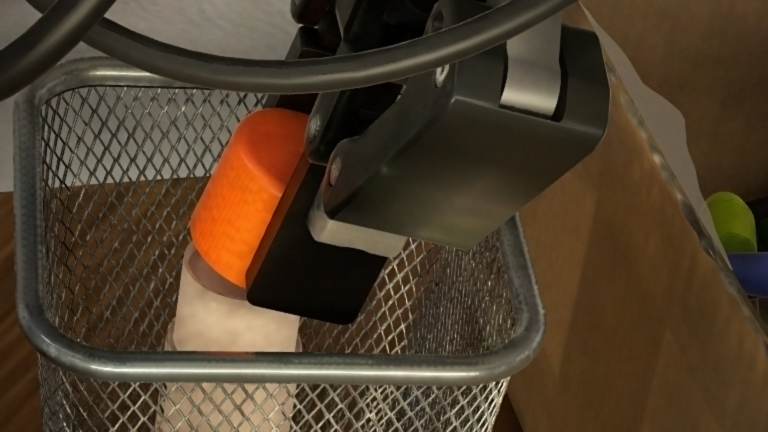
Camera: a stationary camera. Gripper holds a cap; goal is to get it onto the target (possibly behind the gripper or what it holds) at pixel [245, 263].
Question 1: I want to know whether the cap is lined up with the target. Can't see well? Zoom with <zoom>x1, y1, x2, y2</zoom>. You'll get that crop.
<zoom>140, 182, 390, 432</zoom>
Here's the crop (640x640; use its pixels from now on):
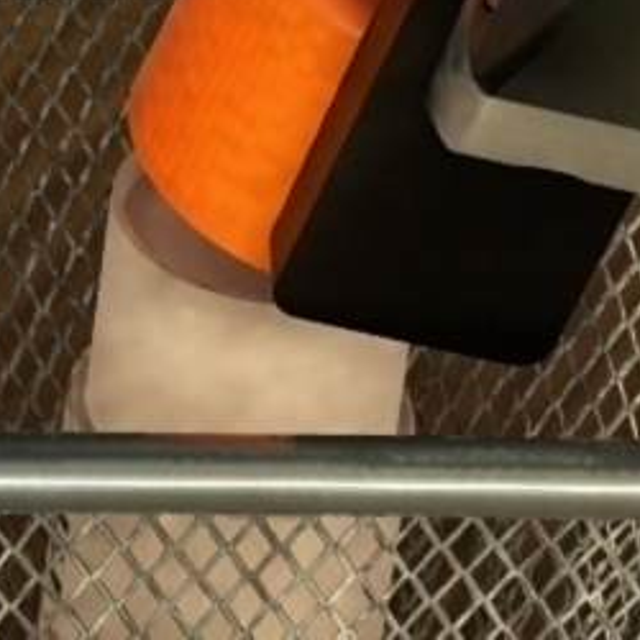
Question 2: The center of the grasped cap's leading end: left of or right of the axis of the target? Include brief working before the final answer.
Leading end at (300, 163), target at (269, 207)
Gap along the axis ≈ 5.4 mm
Pushed straight on, it lands at (292, 220)
Its miss has a component of 25.0 px right
Scale that way ≈ 13.28 px/mm
Offset = 25.0 / 13.28 = 1.9 mm
Answer: Right
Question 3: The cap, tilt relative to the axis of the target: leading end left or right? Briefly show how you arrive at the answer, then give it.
Leading end at (300, 163)
10 mm back along its center line: (349, 68)
If it were straight, that would be at (315, 54)
The difference has a component of 35.9 px right
At about 13.5 px/mm, that's 35.9 / 13.5 = 2.7 mm
Its top leans asin(2.7 / 10) = 16° that way, so its leading end points left
Answer: Left
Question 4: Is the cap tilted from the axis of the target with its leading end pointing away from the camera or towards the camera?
Away
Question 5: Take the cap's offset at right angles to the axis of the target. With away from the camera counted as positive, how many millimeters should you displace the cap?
1.3 mm
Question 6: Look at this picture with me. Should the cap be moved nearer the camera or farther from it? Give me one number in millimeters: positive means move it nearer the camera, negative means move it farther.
-1.3 mm
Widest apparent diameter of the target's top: 316 px
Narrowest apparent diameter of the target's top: 184 px
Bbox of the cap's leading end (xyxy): [126, 34, 471, 296]
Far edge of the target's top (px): (281, 116)
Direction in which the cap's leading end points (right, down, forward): [-0.39, 0.71, 0.59]
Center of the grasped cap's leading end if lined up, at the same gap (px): (276, 150)
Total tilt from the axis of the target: 16°
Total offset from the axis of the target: 2.3 mm
